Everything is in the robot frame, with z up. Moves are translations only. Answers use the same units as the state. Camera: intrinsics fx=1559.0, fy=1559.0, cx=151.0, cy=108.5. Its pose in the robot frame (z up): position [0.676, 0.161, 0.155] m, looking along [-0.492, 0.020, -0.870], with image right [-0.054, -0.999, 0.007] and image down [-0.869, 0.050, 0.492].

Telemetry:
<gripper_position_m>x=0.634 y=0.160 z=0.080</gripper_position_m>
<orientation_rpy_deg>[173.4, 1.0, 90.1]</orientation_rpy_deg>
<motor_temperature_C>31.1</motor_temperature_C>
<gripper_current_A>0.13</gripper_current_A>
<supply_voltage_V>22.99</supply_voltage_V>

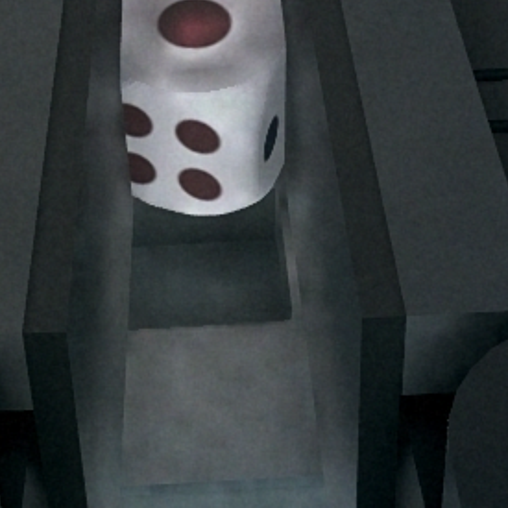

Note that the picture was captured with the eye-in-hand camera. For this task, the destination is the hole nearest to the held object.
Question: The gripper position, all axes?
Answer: x=0.634 y=0.160 z=0.080
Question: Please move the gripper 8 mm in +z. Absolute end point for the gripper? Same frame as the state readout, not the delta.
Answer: x=0.634 y=0.160 z=0.088
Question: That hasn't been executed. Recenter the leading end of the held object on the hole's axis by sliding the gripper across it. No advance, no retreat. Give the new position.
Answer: x=0.636 y=0.160 z=0.073
